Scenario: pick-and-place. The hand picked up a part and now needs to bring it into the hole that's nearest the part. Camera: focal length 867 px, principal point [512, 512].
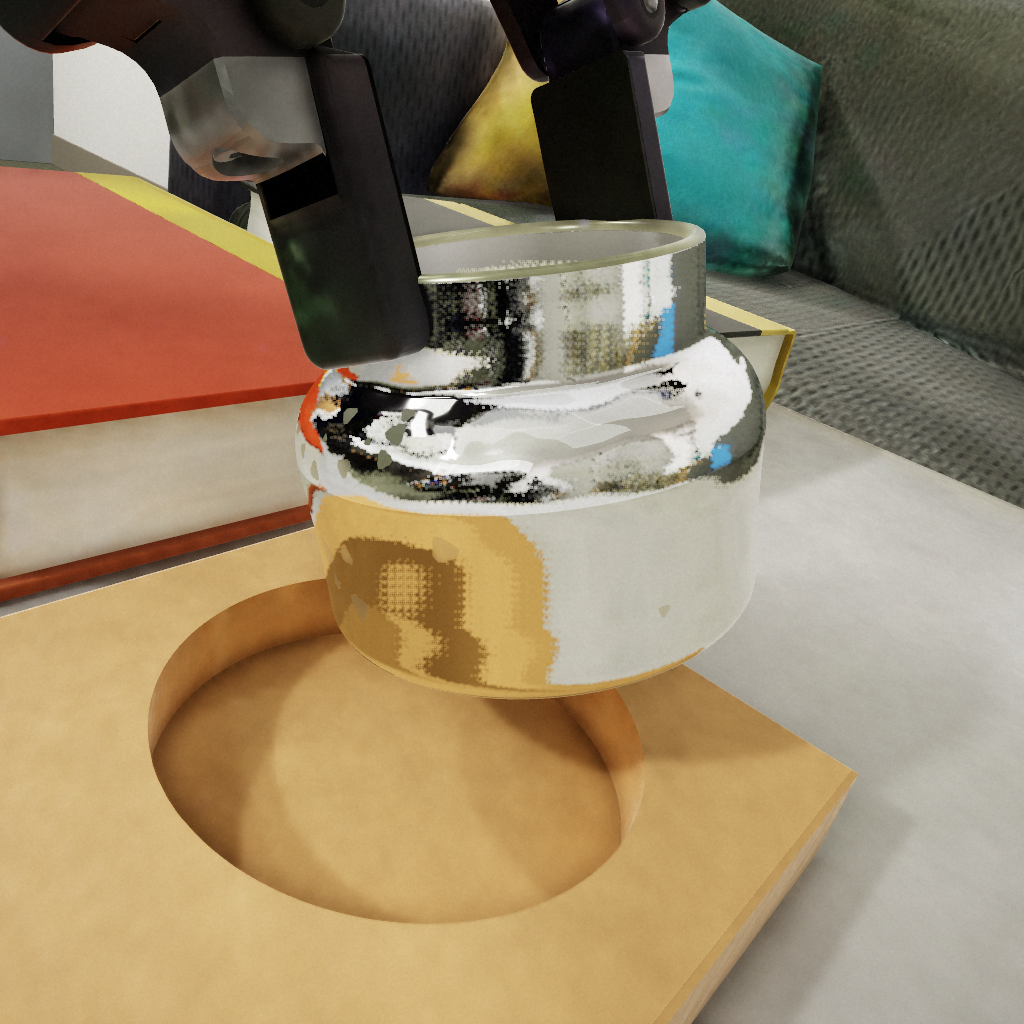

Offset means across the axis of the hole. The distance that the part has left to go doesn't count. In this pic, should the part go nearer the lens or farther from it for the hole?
Nearer
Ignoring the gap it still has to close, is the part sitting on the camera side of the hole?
No
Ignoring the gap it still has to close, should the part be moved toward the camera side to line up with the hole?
Yes
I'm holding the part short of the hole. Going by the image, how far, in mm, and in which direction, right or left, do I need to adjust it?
17.9 mm, left
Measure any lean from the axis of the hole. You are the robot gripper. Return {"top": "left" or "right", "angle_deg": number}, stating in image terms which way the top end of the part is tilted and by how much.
{"top": "left", "angle_deg": 18}
